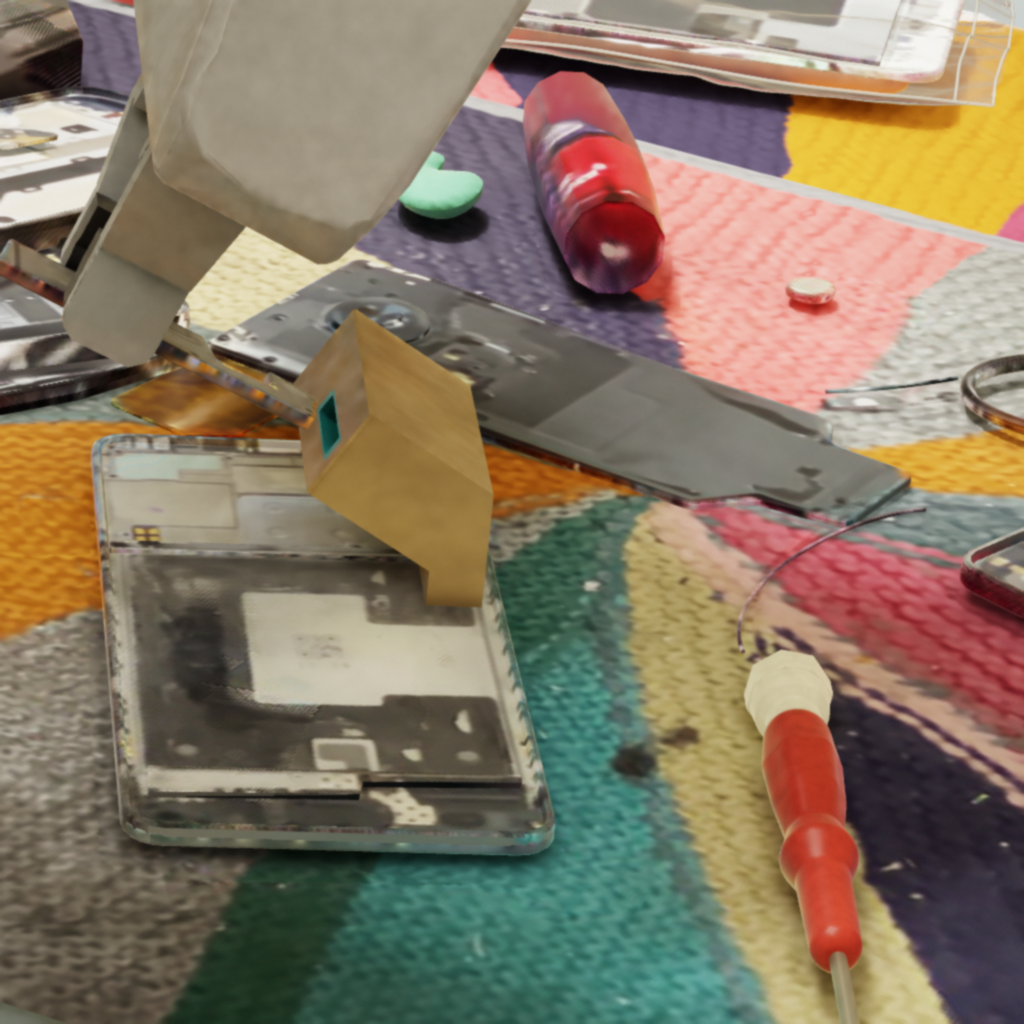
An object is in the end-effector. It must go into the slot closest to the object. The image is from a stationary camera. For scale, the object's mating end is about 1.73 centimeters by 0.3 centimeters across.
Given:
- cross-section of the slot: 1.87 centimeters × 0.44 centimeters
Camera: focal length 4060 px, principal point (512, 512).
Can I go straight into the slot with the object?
No. Tilt the object's tail end 6 degrees up in the image and 7 degrees closer to the camera, pivoting on its leading end. Twist it 7 degrees clockwise, as seen from its tail end. Move the object 5 mm farther from the camera. Then guide it straight in.
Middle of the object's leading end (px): (316, 415)
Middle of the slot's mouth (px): (329, 424)
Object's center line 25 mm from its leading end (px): (198, 355)
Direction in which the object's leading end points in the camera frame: [0.86, 0.45, 0.23]
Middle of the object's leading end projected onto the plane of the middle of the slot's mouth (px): (335, 428)
